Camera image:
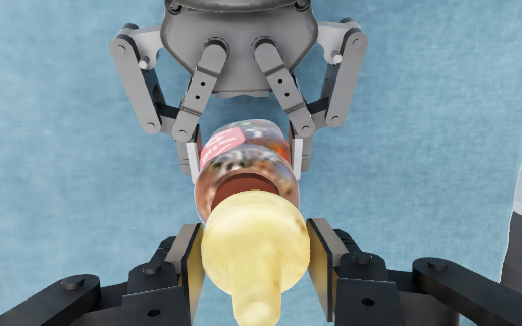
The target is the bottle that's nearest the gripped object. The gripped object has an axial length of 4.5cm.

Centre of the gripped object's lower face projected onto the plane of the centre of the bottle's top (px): (253, 207)
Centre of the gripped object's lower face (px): (255, 236)
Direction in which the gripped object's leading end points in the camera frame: [-0.03, -0.29, 0.96]
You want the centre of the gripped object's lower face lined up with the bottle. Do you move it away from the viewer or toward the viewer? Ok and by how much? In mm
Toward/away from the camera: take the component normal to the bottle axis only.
3 mm away
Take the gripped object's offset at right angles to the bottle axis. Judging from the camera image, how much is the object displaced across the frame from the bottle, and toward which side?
3 mm toward the right
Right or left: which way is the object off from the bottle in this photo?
It's off to the right.
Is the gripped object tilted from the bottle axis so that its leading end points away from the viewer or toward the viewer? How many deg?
1° toward
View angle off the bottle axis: 24°
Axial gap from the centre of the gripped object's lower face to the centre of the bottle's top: 31 mm
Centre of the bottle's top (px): (247, 213)
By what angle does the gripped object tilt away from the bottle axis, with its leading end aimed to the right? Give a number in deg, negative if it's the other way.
1
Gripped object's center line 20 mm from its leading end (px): (256, 263)
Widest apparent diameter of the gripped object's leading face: 102 px
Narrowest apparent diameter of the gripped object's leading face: 91 px
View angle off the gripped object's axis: 29°
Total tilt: 2°
